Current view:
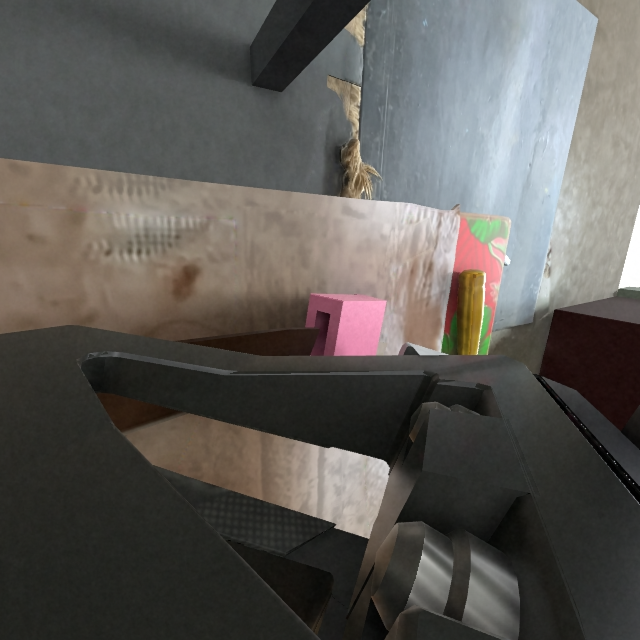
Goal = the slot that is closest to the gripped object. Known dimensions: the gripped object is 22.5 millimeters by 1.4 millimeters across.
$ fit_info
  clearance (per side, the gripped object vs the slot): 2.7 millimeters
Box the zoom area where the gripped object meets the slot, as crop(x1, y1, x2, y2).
crop(260, 270, 400, 410)
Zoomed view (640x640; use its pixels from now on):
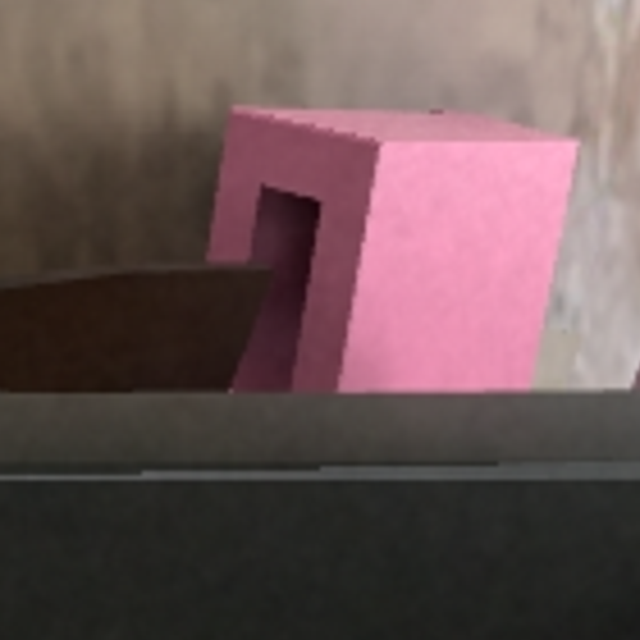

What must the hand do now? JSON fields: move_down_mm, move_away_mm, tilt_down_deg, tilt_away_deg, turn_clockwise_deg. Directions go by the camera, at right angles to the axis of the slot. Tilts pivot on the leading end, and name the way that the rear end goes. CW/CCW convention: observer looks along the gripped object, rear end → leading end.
{"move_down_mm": -1.3, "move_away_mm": 1.1, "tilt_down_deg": -1, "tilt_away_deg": 1, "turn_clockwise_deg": -13}
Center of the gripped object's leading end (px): (231,364)
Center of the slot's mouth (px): (266,341)
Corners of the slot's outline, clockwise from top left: (260,184), (322,200), (273,497), (214,473)
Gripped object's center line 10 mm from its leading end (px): (160,381)
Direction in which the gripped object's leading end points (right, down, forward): [0.55, -0.06, 0.83]
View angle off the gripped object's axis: 36 degrees
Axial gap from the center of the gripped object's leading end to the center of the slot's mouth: 7.3 mm
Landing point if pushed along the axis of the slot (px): (279,353)
